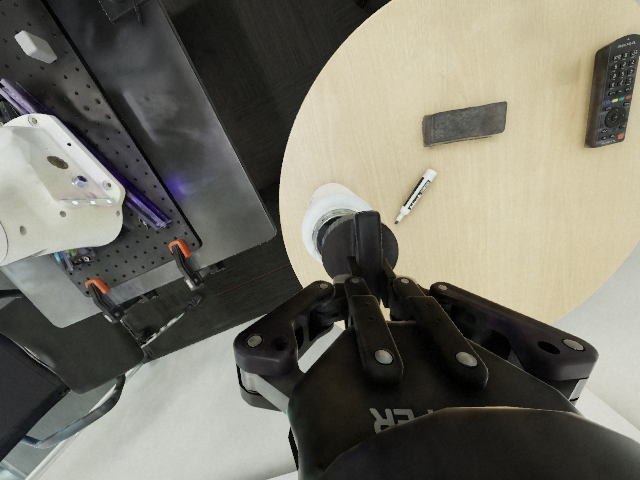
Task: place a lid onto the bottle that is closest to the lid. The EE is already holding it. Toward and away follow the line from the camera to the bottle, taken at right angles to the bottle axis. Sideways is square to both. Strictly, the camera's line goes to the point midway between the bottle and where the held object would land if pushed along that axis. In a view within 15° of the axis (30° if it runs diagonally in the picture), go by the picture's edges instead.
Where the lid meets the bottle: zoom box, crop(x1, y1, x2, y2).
crop(270, 160, 430, 320)
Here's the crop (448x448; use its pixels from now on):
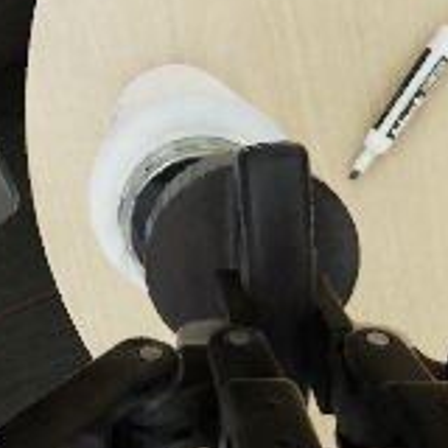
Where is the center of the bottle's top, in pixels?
[203, 229]
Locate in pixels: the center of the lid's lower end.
[241, 243]
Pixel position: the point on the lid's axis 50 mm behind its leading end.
[269, 309]
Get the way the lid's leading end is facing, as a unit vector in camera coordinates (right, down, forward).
[0.01, -0.32, 0.95]
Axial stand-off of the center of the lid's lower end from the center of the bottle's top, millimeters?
Can't tell exactly from this far: about 9 to 32 mm. A closer look would help.
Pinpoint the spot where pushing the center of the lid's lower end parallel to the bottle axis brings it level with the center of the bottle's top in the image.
[236, 231]
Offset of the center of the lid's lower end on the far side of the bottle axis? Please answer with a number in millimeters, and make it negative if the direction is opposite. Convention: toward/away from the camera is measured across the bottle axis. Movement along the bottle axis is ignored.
5
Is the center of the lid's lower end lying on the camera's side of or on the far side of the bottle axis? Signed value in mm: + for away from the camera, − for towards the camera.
5
